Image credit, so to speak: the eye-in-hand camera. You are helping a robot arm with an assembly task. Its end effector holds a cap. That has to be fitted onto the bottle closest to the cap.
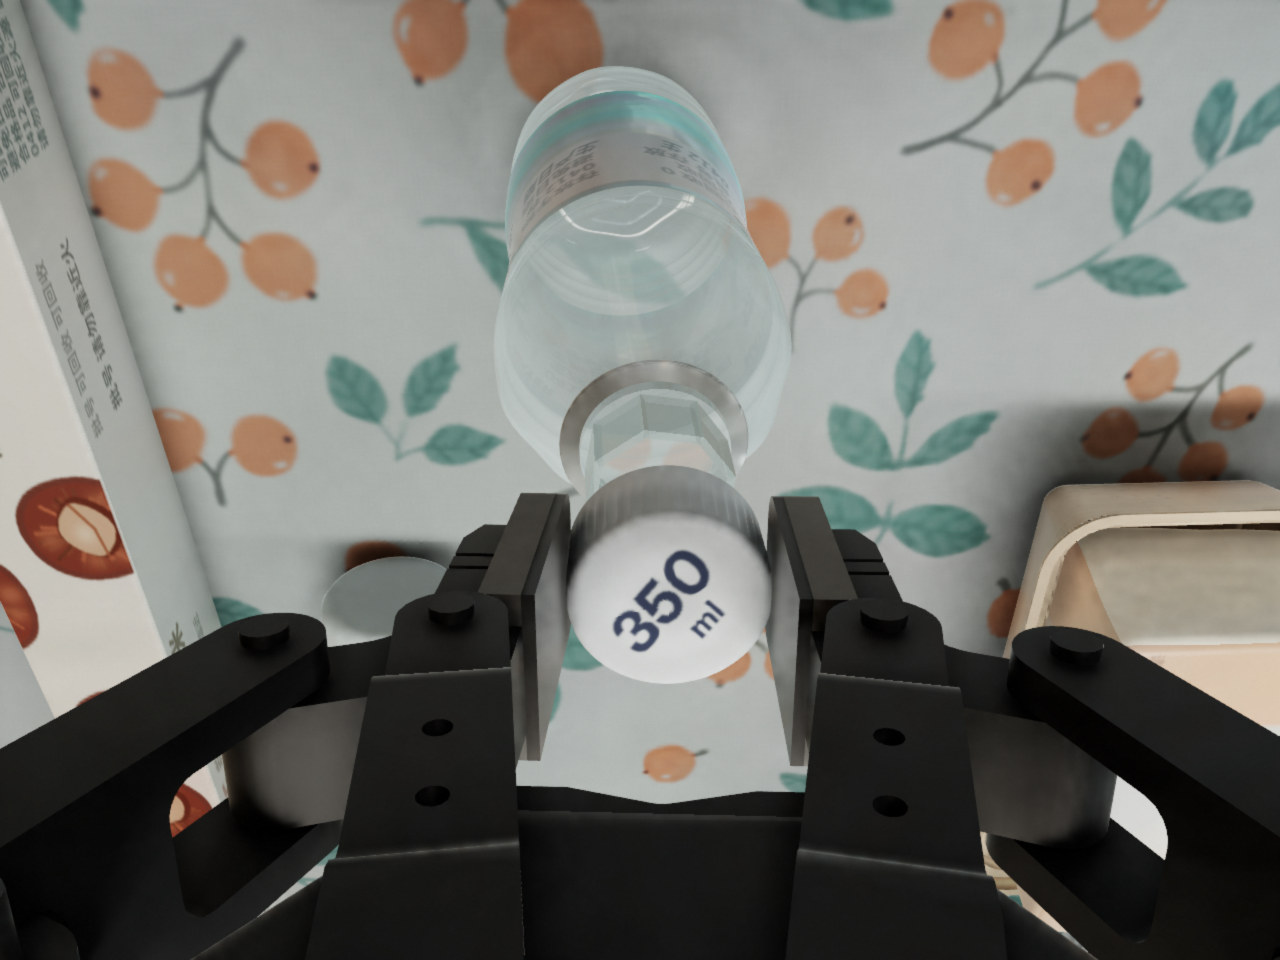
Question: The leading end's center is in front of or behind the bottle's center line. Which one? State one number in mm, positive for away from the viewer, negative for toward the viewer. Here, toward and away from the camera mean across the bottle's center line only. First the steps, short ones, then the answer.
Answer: Leading end at (665, 551), bottle at (660, 493)
Gap along the axis ≈ 11.5 mm
Pushed straight on, it lands at (659, 507)
Its miss has a component of 13.3 px away from the viewer
Scale that way ≈ 5.06 px/mm
Offset = 13.3 / 5.06 = 2.6 mm
So: 2.6
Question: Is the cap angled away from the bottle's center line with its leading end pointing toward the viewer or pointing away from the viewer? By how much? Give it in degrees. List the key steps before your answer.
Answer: Leading end at (665, 551)
10 mm back along its center line: (668, 586)
If it were straight, that would be at (670, 593)
The difference has a component of 6.5 px toward the viewer
At about 5.3 px/mm, that's 6.5 / 5.3 = 1.2 mm
Its rear end leans asin(1.2 / 10) = 7° that way, so its leading end points away from the viewer
So: Away, 7°
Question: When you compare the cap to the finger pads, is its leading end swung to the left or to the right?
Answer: Left
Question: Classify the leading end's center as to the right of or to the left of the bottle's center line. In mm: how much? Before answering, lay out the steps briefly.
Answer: Leading end at (665, 551), bottle at (660, 493)
Gap along the axis ≈ 11.5 mm
Pushed straight on, it lands at (659, 507)
Its miss has a component of 2.2 px to the left
Scale that way ≈ 6.23 px/mm
Offset = 2.2 / 6.23 = 0.4 mm
So: Left, 0.4 mm
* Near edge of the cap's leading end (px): (654, 465)
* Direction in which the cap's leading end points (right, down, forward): [-0.03, -0.46, 0.89]
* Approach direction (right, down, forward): [-0.06, -0.56, 0.82]
